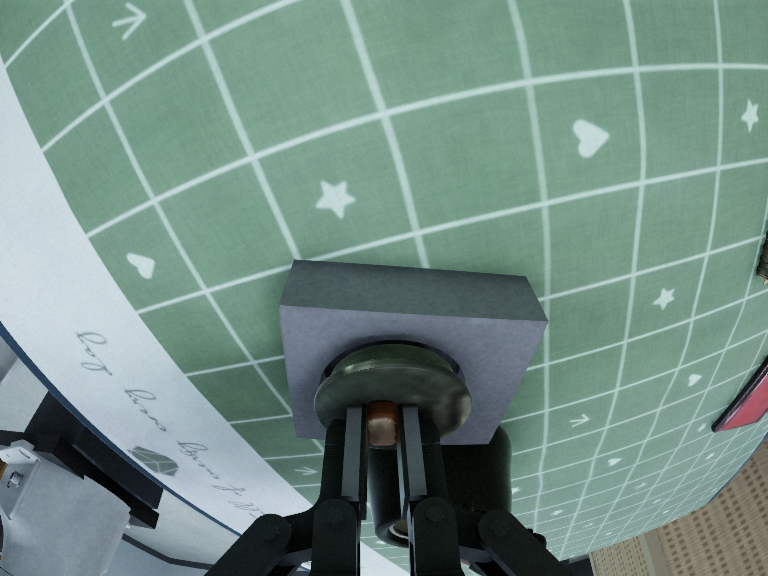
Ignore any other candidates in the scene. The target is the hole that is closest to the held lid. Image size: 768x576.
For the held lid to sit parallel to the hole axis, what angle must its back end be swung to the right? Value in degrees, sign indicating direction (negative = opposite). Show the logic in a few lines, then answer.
Leading end at (392,384)
20 mm back along its center line: (393,428)
If it were straight, that would be at (393,426)
The difference has a component of 0.2 px to the left
At about 2.77 px/mm, that's 0.2 / 2.77 = 0.1 mm
Its back end leans asin(0.1 / 20) = 0° that way
Answer: 0
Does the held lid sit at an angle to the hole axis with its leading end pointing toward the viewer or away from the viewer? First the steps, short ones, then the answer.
Leading end at (392,384)
20 mm back along its center line: (393,428)
If it were straight, that would be at (393,426)
The difference has a component of 2.0 px away from the viewer
At about 1.49 px/mm, that's 2.0 / 1.49 = 1.3 mm
Its back end leans asin(1.3 / 20) = 4° that way, so its leading end points toward the viewer
Answer: toward
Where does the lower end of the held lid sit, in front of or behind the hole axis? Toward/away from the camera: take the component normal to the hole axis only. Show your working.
Leading end at (392,384), hole at (392,392)
Gap along the axis ≈ 1.8 mm
Pushed straight in, it lands at (392,381)
Its miss has a component of 11.4 px toward the viewer
Scale that way ≈ 1.55 px/mm
Offset = 11.4 / 1.55 = 7.4 mm
Answer: in front
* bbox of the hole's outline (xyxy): [319, 340, 465, 431]
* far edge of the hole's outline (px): (393,431)
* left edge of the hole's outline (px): (320,393)
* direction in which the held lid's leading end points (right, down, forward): [0.00, -0.64, 0.77]
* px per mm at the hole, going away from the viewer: 1.5
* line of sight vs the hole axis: 51°
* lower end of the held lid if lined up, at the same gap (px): (392,395)
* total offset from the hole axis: 7.3 mm
